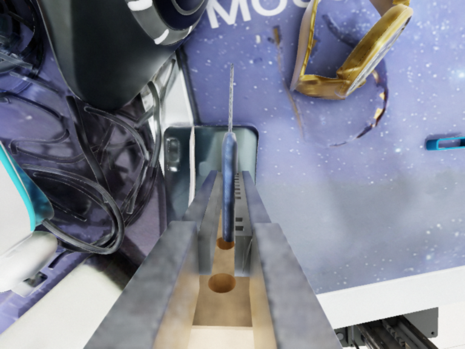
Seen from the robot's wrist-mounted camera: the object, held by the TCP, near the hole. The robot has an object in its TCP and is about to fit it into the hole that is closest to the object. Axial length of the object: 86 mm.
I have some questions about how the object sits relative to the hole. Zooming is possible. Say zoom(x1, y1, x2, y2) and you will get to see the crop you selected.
zoom(160, 150, 300, 290)
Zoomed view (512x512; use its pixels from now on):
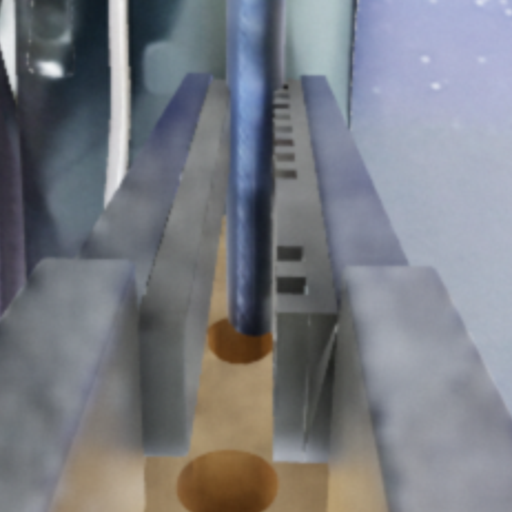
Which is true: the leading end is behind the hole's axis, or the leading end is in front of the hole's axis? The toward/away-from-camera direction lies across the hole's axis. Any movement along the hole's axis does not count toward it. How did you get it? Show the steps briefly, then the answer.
Leading end at [254, 317], hole at [241, 338]
Gap along the axis ≈ 0.8 mm
Pushed straight in, it lands at [254, 322]
Its miss has a component of 15.6 px away from the viewer
Scale that way ≈ 3.32 px/mm
Offset = 15.6 / 3.32 = 4.7 mm
Answer: Behind
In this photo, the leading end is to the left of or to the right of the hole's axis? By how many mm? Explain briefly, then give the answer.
Leading end at [254, 317], hole at [241, 338]
Gap along the axis ≈ 0.8 mm
Pushed straight in, it lands at [254, 322]
Its miss has a component of 12.3 px to the right
Scale that way ≈ 7.0 px/mm
Offset = 12.3 / 7.0 = 1.8 mm
Answer: Right, 1.8 mm
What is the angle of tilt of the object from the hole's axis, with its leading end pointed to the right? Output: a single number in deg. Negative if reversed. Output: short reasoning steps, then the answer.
Leading end at [254, 317]
30 mm back along its center line: [256, 117]
If it were straight, that would be at [257, 114]
The difference has a component of 1.1 px to the left
At about 7.14 px/mm, that's 1.1 / 7.14 = 0.2 mm
Its rear end leans asin(0.2 / 30) = 0° that way
Answer: 0
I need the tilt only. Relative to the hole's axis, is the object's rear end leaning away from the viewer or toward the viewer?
Toward
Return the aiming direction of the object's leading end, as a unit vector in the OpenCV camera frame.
[-0.01, 0.99, 0.17]
